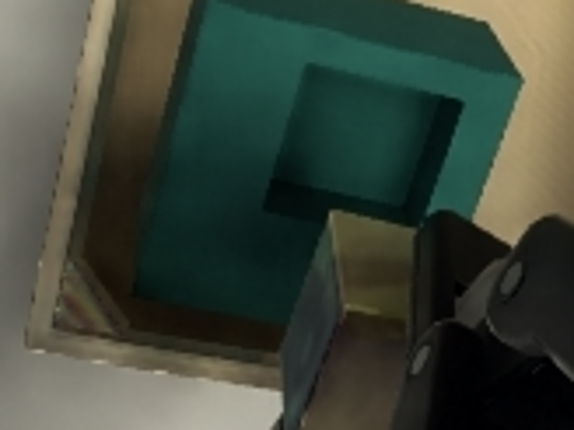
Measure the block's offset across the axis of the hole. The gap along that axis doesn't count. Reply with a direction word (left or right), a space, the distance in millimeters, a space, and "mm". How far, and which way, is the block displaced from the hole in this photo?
left 2.7 mm

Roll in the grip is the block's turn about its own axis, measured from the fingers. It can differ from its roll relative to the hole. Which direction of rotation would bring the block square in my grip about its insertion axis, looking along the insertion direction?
Clockwise

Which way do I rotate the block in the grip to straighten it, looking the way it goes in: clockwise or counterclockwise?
clockwise

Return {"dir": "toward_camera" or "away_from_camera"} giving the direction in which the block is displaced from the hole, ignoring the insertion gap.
{"dir": "away_from_camera"}

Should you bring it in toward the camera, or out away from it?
In toward the camera
